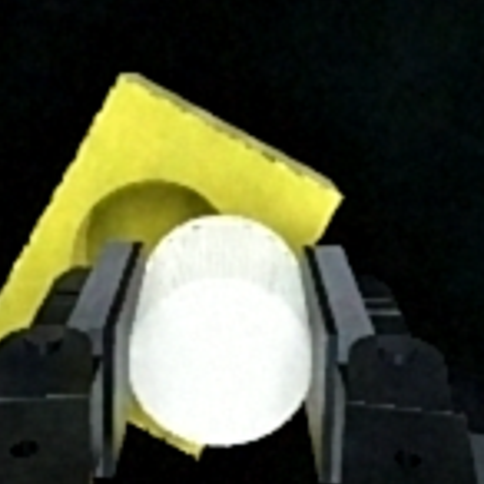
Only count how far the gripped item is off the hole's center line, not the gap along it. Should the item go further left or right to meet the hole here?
left
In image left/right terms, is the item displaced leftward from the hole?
No
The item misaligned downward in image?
Yes
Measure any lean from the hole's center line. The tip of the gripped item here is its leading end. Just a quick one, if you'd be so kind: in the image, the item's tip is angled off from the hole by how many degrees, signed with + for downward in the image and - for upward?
-12°
